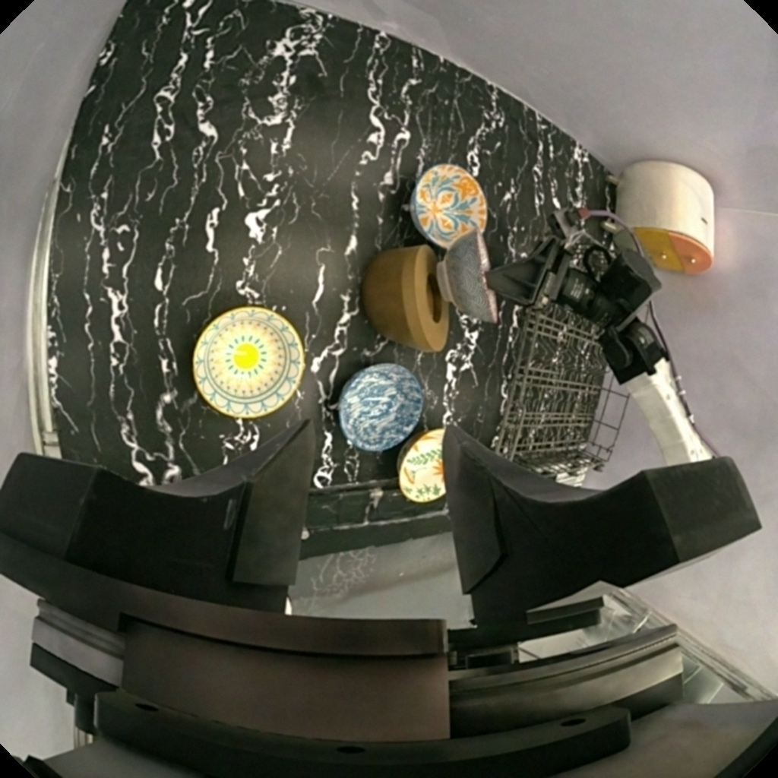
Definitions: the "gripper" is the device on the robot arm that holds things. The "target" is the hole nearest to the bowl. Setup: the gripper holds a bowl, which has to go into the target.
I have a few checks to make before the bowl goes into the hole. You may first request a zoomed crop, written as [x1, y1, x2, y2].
[410, 230, 540, 360]
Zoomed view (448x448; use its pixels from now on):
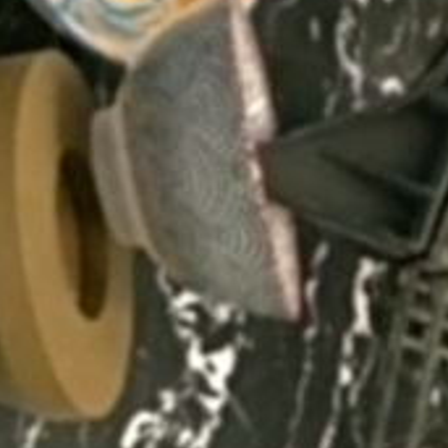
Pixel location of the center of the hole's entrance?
[83, 232]
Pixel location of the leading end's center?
[110, 179]
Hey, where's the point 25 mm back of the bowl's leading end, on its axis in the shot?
[177, 166]
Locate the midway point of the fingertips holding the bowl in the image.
[238, 142]
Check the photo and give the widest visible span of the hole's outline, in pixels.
179
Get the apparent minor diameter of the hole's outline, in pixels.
50
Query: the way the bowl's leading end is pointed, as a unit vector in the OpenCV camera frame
[-0.92, 0.10, 0.38]
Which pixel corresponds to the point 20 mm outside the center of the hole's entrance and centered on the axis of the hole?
[137, 226]
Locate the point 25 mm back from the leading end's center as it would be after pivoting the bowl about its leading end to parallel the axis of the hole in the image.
[177, 170]
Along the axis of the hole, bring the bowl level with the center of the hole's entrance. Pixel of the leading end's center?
[83, 182]
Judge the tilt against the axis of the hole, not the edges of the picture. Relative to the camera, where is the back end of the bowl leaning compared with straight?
Away from the camera
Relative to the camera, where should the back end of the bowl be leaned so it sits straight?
Toward the camera
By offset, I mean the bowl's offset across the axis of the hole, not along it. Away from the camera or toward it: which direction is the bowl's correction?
Toward the camera.
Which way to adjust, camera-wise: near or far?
Near.
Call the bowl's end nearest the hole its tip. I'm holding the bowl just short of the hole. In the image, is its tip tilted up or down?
Down
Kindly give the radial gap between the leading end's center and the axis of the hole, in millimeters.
20.5
